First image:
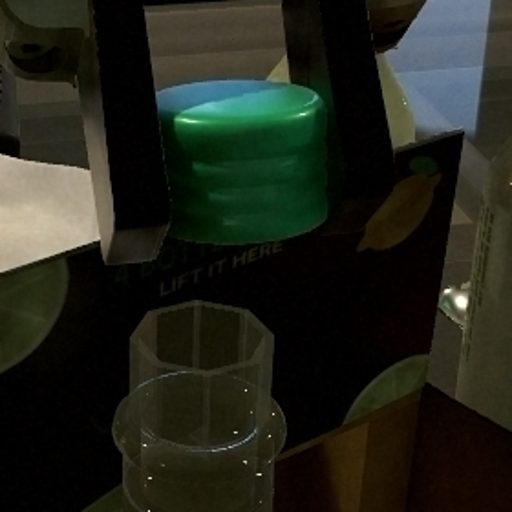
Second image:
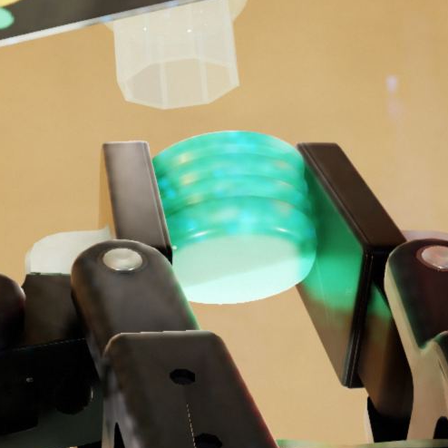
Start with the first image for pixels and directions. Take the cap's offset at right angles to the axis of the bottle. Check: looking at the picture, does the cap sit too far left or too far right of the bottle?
Too far right
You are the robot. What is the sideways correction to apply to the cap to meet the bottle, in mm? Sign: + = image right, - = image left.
-4.3 mm
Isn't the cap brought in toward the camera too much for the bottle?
No
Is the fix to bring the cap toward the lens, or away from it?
Toward the lens, 3.8 mm.
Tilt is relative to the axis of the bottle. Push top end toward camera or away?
toward
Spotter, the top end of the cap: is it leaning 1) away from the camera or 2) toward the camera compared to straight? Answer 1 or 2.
1
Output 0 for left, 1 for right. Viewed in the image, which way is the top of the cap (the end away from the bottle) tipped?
0
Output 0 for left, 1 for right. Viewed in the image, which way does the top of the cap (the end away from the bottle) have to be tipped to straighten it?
1
